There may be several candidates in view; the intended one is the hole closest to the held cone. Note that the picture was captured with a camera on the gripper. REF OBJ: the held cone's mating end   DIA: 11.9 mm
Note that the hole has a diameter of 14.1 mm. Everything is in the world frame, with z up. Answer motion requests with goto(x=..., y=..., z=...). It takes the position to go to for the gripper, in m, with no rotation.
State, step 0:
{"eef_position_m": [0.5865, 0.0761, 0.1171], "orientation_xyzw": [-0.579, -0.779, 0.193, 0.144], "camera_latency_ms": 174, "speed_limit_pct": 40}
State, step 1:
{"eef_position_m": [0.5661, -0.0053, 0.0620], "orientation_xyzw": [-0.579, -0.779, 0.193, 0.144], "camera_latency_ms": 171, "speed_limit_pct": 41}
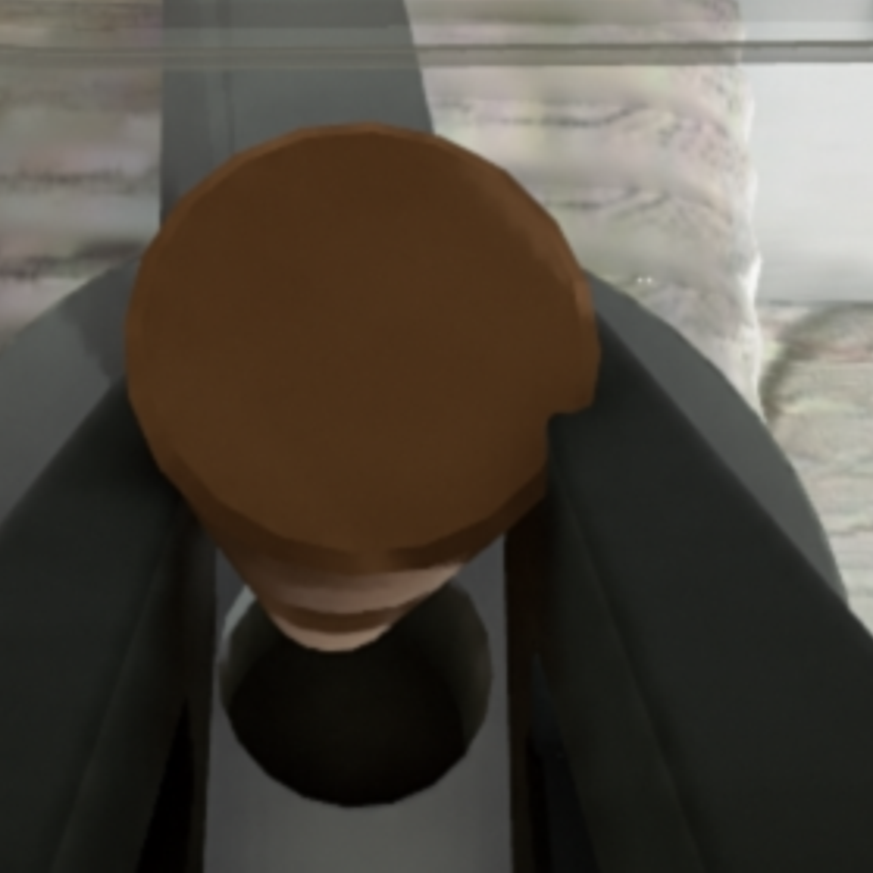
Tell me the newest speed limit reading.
41%
